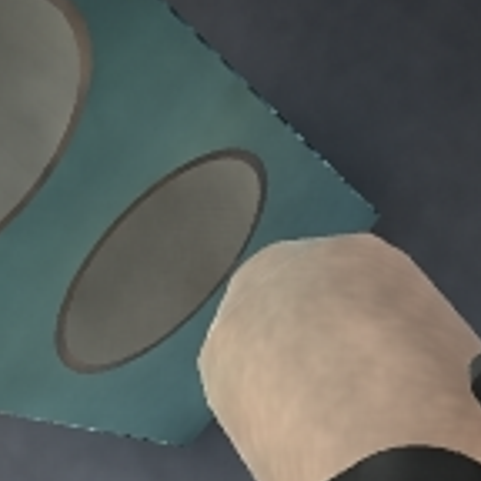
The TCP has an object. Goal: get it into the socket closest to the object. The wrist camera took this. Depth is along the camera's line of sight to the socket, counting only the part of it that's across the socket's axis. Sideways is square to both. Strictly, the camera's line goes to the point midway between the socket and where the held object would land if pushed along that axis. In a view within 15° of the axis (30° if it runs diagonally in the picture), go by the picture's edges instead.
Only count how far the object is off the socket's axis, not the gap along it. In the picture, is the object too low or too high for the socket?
It's too high in the picture.

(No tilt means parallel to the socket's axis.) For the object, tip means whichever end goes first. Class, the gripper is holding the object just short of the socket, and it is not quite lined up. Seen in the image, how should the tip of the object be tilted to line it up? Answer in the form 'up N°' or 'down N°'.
down 12°

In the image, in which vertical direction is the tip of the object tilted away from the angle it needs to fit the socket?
Up

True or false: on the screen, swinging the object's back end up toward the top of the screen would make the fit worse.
False
